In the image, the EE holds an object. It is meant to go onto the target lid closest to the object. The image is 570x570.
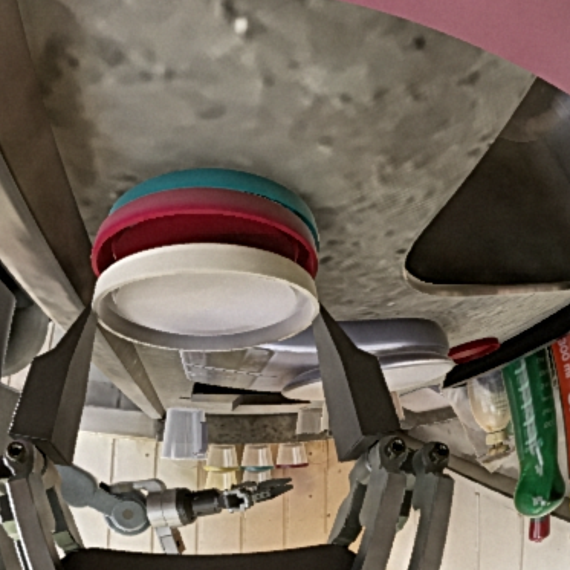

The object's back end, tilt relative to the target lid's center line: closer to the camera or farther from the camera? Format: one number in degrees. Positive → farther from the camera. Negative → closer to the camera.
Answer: -1
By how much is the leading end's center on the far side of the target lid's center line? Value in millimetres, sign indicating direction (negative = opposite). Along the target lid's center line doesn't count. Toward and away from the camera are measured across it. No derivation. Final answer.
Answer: 8
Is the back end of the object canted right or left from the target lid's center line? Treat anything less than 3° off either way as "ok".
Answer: ok
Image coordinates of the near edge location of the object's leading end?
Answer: (207, 241)
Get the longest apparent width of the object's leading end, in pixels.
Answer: 217 px
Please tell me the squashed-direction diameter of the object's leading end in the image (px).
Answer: 91 px
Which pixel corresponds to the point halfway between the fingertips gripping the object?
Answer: (205, 295)
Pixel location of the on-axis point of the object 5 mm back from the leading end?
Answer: (205, 312)
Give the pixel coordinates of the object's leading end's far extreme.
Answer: (204, 333)
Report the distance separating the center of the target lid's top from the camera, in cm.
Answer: 13.2 cm
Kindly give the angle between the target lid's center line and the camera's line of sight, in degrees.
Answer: 64°
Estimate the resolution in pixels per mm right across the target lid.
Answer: 2.8
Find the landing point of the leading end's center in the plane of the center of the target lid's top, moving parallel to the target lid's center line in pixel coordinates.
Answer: (206, 286)
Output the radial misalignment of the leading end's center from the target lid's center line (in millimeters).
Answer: 8 mm
